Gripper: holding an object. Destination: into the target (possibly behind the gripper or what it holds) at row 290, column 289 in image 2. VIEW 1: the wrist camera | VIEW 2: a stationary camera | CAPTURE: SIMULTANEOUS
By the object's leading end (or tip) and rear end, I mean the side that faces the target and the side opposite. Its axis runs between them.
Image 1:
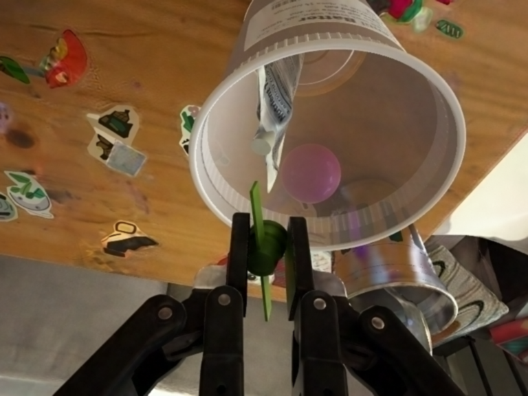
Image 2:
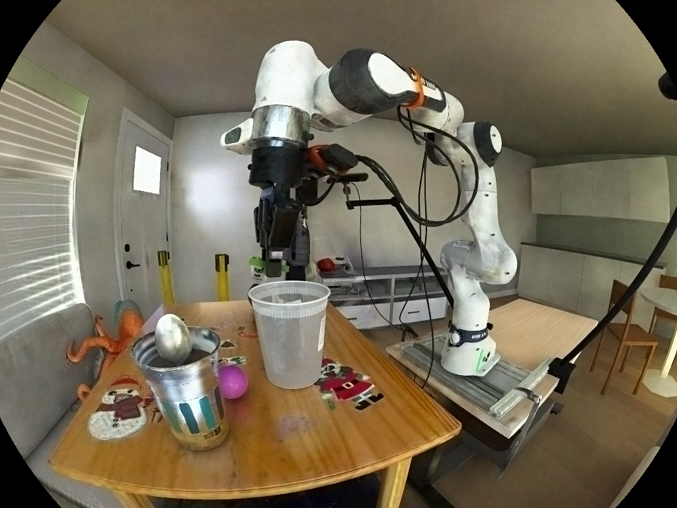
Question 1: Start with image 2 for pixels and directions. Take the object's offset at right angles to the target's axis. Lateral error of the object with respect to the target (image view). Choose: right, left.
Left

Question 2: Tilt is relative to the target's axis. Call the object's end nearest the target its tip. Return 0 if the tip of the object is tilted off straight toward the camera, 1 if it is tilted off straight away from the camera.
0

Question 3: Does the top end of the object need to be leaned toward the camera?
Yes

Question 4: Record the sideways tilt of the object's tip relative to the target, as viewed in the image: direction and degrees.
Left, 11°

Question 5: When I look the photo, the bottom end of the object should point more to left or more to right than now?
right

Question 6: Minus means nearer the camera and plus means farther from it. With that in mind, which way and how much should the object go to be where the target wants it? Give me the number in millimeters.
-13.6 mm
